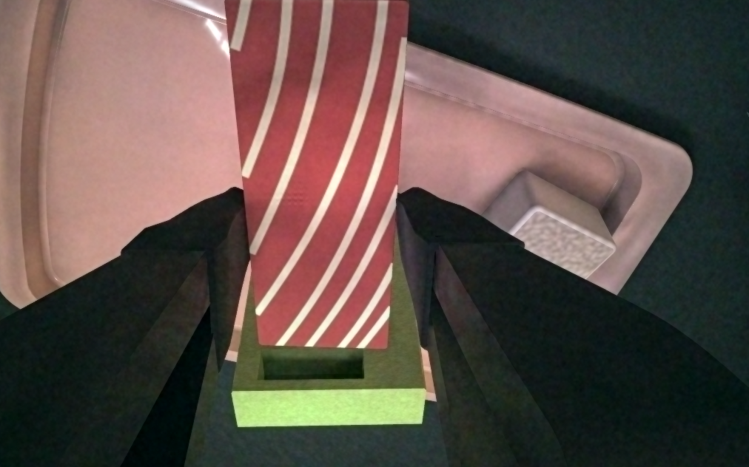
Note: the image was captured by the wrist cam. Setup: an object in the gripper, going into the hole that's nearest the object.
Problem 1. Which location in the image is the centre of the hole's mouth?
x=311, y=363

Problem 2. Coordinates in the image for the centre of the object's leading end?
x=324, y=333

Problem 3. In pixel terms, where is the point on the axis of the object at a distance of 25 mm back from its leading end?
x=323, y=241

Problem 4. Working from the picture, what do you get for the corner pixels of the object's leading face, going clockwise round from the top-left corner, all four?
x=264, y=317, x=386, y=319, x=387, y=349, x=258, y=347

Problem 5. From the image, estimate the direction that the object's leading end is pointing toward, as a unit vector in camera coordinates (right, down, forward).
[-0.03, 0.81, 0.58]

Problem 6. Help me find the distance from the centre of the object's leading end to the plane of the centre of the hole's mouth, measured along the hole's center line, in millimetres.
33.5

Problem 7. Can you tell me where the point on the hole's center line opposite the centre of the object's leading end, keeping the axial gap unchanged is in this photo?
x=306, y=274

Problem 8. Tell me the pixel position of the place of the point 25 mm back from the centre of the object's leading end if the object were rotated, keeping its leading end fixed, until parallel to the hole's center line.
x=321, y=246

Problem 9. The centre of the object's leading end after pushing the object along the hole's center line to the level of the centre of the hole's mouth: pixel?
x=327, y=422

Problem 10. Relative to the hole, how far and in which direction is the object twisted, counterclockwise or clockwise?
It's twisted 2° clockwise.

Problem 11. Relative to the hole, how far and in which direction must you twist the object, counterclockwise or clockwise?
Twist it 2° counterclockwise.

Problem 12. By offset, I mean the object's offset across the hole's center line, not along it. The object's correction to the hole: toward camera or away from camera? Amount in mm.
Away from camera, 18.9 mm.

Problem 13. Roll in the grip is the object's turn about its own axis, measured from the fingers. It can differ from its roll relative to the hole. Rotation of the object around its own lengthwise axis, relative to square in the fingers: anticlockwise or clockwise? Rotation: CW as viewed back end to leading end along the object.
clockwise

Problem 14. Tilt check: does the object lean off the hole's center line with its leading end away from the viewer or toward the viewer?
toward

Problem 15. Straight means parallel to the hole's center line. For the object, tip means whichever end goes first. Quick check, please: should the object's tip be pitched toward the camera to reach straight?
No

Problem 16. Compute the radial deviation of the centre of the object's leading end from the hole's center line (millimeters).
19.2
